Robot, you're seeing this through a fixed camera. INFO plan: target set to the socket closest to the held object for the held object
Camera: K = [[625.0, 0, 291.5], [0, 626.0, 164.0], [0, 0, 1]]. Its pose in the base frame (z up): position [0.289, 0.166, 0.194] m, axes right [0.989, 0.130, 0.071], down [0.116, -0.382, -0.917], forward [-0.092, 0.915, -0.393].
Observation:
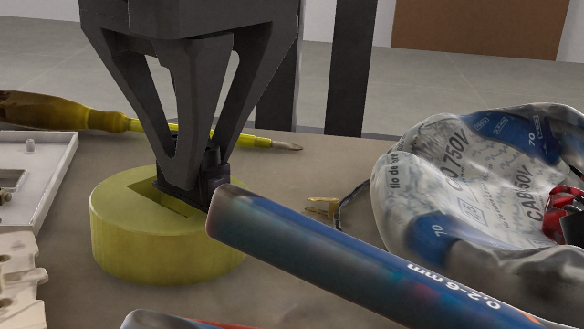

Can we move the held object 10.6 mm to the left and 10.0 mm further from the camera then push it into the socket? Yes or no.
Yes. It's already straight, so go ahead.

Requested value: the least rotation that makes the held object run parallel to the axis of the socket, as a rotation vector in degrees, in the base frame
[0, 1, 0]

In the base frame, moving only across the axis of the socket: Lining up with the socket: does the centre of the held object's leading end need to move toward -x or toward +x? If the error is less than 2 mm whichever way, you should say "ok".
-x

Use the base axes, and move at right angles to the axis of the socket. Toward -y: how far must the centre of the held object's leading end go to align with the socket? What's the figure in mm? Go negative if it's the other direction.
-6.6

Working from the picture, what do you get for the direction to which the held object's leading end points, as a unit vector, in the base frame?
[0.01, -0.01, -1.00]
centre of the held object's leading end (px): [195, 194]
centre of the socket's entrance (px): [172, 194]
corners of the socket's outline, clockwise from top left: [124, 186], [160, 174], [221, 202], [186, 218]
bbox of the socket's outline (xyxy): [124, 174, 221, 218]
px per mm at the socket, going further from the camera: 0.9
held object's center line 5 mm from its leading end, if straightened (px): [195, 184]
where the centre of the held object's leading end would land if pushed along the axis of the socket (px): [195, 204]
